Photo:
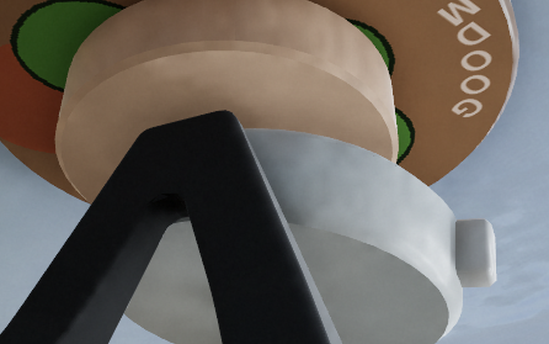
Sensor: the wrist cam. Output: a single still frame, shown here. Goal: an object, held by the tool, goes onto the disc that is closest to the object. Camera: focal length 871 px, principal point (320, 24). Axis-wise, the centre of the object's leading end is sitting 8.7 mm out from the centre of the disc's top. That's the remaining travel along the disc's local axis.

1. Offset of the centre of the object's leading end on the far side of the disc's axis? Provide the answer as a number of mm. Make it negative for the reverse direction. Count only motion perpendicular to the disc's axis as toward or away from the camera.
4
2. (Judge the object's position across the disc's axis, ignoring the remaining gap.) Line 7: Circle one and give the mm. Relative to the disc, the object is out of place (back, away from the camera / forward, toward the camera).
Back, away from the camera, 4 mm
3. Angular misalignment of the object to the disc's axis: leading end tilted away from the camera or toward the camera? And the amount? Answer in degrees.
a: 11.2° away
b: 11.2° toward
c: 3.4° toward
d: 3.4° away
c
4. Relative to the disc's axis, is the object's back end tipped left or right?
left
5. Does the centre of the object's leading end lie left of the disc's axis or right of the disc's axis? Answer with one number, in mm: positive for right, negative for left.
10
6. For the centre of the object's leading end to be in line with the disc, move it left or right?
left
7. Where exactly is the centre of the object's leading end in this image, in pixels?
(286, 218)
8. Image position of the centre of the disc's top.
(229, 161)
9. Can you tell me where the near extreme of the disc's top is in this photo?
(226, 44)
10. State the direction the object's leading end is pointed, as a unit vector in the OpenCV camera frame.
[0.10, -0.74, 0.66]
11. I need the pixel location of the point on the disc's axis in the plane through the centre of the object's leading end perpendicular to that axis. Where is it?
(227, 206)
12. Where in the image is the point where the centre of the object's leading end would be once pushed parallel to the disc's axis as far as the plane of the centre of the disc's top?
(285, 174)
